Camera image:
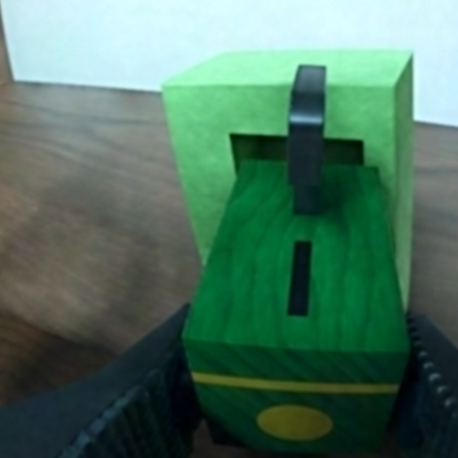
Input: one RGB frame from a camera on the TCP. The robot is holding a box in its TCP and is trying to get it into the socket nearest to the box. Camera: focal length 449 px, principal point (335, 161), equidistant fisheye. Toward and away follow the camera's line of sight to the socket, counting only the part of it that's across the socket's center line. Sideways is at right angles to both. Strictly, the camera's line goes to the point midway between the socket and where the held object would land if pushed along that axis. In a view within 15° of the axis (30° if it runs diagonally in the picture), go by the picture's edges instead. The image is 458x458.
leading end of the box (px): (308, 221)
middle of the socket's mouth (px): (299, 202)
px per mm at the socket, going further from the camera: 2.9
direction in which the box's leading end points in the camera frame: [-0.01, -0.46, 0.89]
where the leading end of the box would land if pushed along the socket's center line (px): (316, 207)
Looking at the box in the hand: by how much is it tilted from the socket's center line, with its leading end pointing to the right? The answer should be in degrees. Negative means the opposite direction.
-15
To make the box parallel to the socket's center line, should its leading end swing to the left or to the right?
right
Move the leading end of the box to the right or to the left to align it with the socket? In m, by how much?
left, 0.005 m
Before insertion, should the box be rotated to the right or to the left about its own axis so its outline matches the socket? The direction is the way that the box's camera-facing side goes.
left
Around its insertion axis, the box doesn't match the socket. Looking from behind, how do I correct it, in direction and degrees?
Counter-clockwise by 7°
